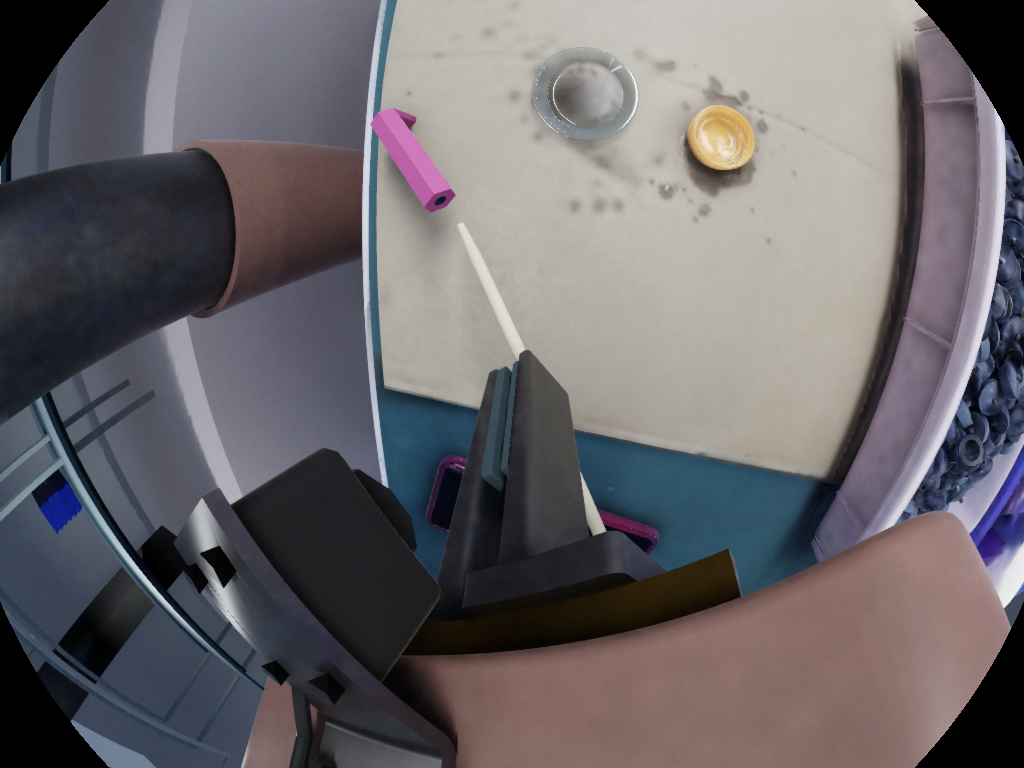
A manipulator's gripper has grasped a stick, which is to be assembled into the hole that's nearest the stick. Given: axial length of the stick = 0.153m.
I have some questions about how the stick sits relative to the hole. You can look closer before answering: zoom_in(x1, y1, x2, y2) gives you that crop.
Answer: zoom_in(390, 180, 520, 310)
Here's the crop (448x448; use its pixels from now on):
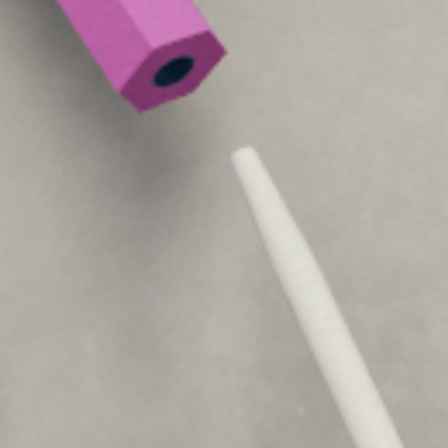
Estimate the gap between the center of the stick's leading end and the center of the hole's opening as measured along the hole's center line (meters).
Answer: 0.0176
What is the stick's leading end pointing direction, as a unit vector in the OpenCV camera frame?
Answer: [-0.38, -0.89, 0.26]
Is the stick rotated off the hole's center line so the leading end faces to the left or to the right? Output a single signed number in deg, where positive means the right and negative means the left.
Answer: +6.4
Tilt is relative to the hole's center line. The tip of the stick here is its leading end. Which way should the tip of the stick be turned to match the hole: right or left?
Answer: Left
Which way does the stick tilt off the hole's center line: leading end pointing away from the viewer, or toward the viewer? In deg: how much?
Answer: 15.8 degrees away
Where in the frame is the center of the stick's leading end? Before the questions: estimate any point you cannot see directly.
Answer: (242,154)
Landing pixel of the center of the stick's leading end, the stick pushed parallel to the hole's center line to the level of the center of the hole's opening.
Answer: (171,50)
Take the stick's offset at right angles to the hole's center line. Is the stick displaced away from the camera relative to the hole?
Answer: No
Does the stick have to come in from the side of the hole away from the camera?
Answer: No
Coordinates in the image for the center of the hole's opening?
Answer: (173,71)
